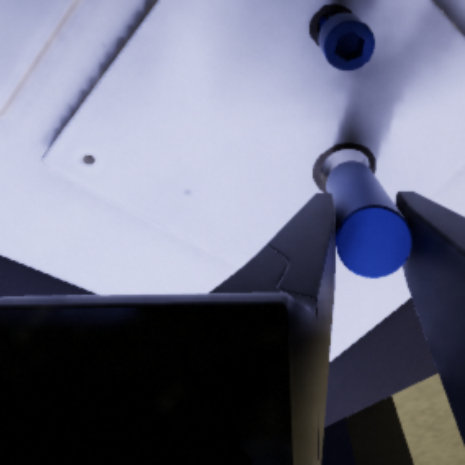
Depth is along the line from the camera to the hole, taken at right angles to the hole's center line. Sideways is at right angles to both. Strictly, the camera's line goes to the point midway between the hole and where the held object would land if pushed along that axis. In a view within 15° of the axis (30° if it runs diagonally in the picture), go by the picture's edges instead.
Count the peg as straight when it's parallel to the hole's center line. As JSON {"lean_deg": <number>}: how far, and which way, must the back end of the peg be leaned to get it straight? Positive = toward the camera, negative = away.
{"lean_deg": -23.9}

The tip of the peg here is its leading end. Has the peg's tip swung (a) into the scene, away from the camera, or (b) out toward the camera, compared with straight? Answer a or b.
a

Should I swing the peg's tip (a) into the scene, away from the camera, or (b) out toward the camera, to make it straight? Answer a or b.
b
